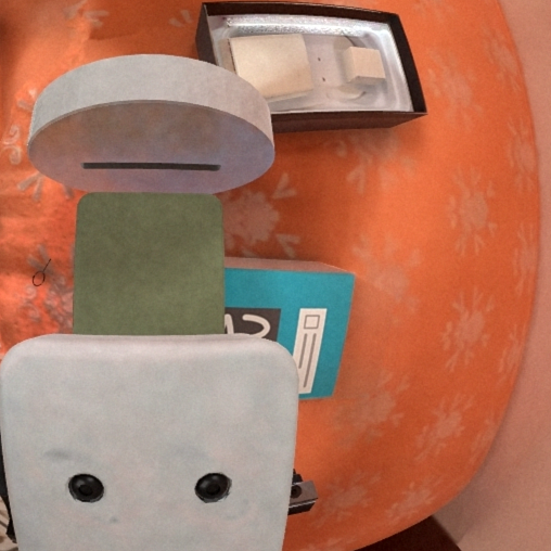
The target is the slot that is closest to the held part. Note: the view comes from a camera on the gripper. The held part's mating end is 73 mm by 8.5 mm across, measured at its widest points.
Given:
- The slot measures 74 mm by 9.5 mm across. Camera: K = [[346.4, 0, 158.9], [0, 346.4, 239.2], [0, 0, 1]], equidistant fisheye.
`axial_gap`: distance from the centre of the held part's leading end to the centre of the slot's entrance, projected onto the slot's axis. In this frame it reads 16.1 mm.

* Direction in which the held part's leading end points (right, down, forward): [0.01, -0.98, 0.17]
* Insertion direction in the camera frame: [0.01, -0.99, 0.16]
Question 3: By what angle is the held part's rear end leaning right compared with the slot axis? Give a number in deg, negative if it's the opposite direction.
0
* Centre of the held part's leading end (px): (150, 193)
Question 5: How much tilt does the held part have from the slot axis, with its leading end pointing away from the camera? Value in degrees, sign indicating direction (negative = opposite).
1
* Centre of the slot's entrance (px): (150, 165)
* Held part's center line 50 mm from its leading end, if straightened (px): (148, 294)
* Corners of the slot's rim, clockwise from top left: (79, 162), (222, 164), (218, 171), (82, 168)
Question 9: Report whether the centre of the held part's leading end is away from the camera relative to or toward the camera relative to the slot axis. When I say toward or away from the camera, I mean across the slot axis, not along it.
Toward
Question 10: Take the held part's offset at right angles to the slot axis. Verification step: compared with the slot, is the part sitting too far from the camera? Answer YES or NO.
NO
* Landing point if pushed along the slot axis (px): (150, 163)
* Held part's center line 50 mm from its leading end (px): (148, 294)
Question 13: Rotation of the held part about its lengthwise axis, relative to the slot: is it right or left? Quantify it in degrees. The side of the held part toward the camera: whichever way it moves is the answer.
0°
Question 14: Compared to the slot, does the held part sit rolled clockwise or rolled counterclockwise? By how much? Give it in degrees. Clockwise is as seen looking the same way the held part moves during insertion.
0°
